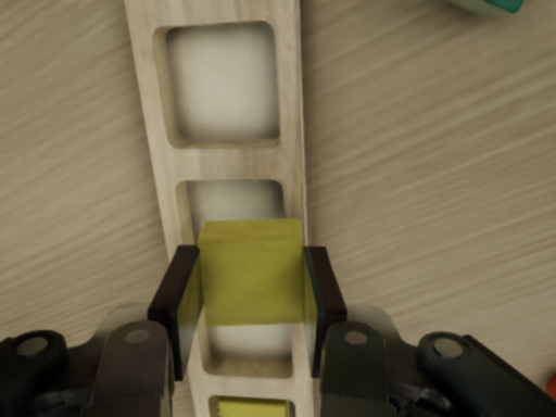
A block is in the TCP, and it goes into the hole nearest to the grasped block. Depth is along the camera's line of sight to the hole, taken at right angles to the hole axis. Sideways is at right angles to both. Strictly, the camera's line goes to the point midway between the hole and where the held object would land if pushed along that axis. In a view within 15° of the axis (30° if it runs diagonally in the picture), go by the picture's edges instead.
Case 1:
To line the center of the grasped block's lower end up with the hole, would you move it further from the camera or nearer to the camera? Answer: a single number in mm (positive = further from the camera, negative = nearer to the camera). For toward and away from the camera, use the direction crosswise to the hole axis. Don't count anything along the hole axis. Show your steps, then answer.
Leading end at [254, 259], hole at [232, 230]
Gap along the axis ≈ 11.7 mm
Pushed straight in, it lands at [259, 244]
Its miss has a component of 1.7 px further from the camera
Scale that way ≈ 2.37 px/mm
Offset = 1.7 / 2.37 = 0.7 mm
=> -0.7
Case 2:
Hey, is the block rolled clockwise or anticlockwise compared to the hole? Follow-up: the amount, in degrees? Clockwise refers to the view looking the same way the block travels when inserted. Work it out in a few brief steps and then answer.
Across its leading end, its midline runs from [208, 261] to [300, 258]
Matched to the hole, that would run from [208, 262] to [300, 257]
So it's rolled about 1° clockwise
=> 1° clockwise
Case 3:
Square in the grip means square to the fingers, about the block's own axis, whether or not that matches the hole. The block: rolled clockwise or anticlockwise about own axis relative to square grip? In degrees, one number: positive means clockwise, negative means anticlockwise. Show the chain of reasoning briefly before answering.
Across its leading end, its midline runs from [208, 261] to [300, 258]
Square in the fingers, that would run from [208, 258] to [300, 260]
So it's rolled about 3° anticlockwise
=> -3
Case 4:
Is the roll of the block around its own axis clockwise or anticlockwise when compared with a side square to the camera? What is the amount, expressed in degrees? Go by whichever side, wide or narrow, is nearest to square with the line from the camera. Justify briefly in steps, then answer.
Across its leading end, its midline runs from [208, 261] to [300, 258]
Square to the camera, that would run from [208, 256] to [299, 262]
So it's rolled about 7° anticlockwise
=> 7° anticlockwise
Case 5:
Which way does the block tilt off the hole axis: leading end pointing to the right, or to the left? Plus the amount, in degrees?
7° left
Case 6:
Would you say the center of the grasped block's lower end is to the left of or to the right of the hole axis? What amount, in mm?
11.3 mm right
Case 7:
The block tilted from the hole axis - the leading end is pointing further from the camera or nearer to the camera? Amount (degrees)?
4° further
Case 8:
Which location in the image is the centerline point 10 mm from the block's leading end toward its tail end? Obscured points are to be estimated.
[253, 274]
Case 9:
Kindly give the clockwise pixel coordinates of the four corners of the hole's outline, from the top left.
[173, 180], [282, 179], [287, 277], [188, 275]
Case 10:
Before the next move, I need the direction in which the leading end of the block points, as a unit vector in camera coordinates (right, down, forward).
[-0.02, -0.36, 0.93]
